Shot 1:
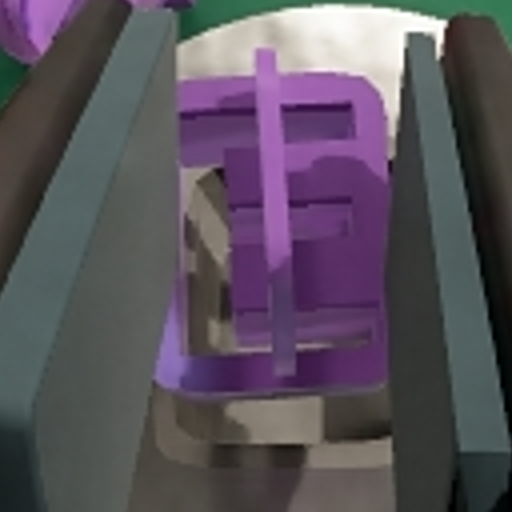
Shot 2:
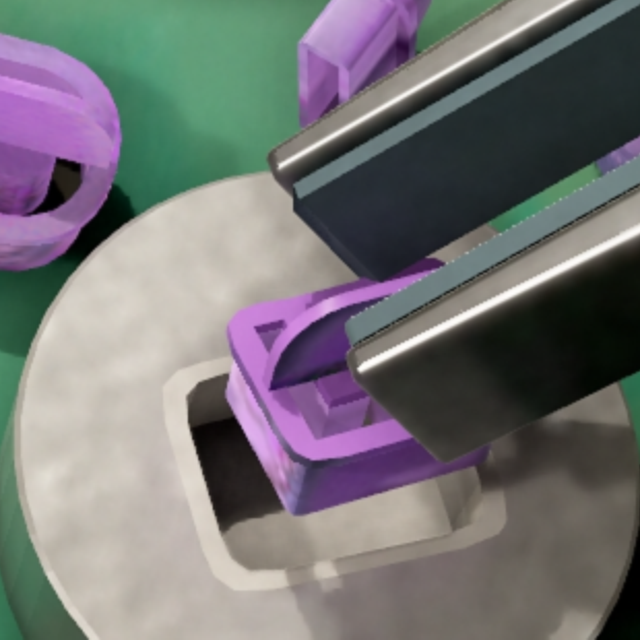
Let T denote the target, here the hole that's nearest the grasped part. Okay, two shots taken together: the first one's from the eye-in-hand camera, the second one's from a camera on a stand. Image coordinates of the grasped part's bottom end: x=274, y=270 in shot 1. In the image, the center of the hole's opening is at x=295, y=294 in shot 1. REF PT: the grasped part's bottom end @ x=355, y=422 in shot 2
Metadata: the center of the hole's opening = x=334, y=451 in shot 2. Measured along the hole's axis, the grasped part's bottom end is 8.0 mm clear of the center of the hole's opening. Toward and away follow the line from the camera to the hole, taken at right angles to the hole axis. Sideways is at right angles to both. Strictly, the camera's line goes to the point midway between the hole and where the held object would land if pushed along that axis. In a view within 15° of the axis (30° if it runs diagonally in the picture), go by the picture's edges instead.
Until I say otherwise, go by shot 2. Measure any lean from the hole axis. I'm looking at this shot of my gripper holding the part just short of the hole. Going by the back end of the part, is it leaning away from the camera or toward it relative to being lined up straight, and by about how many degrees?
Away from the camera, 12°

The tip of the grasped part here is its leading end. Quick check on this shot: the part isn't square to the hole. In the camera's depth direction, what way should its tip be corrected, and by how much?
Away from the camera, 12°

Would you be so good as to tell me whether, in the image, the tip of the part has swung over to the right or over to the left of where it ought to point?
It has swung 7° over to the right.

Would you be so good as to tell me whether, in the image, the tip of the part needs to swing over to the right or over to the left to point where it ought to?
It needs to swing 7° over to the left.

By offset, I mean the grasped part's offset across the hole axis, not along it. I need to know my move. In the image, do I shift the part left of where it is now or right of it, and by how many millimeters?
Left of it, 0.7 mm

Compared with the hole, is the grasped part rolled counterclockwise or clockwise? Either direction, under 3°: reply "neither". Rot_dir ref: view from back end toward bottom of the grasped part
counterclockwise

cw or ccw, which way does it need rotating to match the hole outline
cw

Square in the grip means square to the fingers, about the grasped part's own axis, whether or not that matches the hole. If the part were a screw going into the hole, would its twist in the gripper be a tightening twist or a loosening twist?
It would be a loosening twist of 7 degrees.

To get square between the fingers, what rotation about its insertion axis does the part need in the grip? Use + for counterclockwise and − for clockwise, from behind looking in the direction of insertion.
-7°

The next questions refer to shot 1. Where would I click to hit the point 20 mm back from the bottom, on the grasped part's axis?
x=273, y=180

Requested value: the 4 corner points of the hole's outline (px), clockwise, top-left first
x=191, y=166, x=416, y=151, x=417, y=440, x=168, y=443

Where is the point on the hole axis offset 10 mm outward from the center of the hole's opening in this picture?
x=271, y=254

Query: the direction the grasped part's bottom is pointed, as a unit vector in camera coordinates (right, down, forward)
[-0.05, 0.39, 0.92]

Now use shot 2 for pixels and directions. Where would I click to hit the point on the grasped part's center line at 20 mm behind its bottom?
x=390, y=304

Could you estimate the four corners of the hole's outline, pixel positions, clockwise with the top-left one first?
x=174, y=378, x=429, y=328, x=494, y=524, x=234, y=580

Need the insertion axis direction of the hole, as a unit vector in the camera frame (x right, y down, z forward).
[-0.22, 0.44, 0.87]

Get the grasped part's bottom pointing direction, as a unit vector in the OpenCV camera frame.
[-0.19, 0.64, 0.74]

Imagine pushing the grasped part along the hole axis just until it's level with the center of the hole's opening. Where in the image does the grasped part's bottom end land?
x=341, y=452

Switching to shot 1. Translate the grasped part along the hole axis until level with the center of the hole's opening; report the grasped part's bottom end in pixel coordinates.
x=293, y=301
